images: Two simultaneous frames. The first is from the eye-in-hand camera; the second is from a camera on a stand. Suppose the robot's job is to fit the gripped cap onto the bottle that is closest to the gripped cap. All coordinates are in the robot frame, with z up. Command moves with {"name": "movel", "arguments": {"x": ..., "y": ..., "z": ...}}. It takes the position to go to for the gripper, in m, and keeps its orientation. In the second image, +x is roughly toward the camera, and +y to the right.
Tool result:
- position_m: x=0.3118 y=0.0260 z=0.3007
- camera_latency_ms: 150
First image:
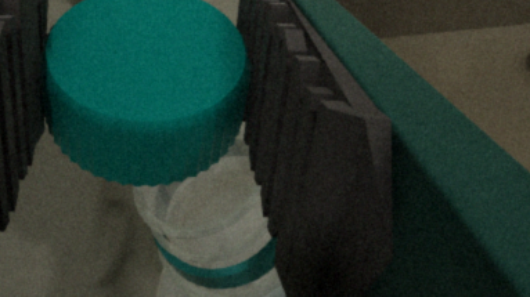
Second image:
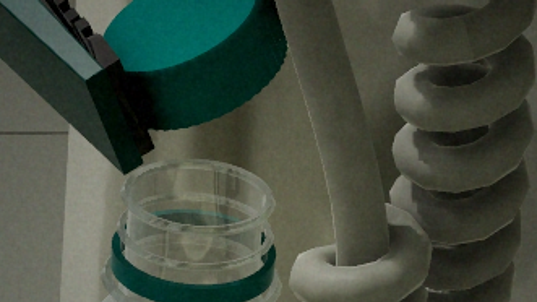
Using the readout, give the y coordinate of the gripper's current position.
0.0260 m
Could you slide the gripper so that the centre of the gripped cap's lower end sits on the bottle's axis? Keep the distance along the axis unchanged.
{"name": "movel", "arguments": {"x": 0.3150, "y": 0.0265, "z": 0.3007}}
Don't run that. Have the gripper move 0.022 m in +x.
{"name": "movel", "arguments": {"x": 0.3338, "y": 0.0260, "z": 0.3007}}
